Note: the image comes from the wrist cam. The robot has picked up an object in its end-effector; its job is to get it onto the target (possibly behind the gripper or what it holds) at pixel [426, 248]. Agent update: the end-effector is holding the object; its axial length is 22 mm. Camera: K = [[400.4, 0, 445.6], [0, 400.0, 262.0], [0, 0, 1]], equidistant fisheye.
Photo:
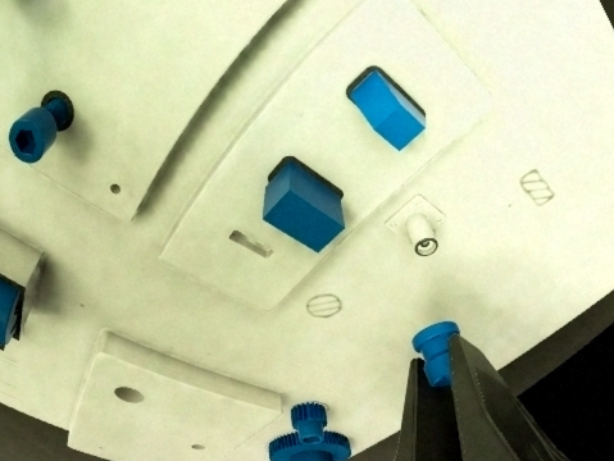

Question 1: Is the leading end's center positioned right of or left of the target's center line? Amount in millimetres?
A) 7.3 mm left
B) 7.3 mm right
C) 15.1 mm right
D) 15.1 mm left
A
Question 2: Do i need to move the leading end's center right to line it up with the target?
yes
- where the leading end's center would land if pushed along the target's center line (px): (408, 258)
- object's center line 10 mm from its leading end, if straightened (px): (443, 360)
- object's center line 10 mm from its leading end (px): (446, 362)
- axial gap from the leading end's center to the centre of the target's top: 32.6 mm
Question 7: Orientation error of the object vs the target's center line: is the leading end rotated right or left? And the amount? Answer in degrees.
left, 2.7 degrees
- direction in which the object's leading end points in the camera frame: [-0.37, -0.81, 0.45]
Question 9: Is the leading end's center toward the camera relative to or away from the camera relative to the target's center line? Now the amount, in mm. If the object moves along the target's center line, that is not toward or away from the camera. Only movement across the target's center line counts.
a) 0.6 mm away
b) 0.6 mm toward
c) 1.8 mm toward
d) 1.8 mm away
d
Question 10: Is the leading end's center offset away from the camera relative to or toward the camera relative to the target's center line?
away
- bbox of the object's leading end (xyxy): [410, 320, 456, 343]
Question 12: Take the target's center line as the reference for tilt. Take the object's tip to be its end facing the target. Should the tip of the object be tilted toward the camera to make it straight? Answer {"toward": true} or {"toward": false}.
{"toward": false}
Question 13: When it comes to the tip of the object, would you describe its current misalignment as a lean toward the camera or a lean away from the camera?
Toward
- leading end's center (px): (433, 332)
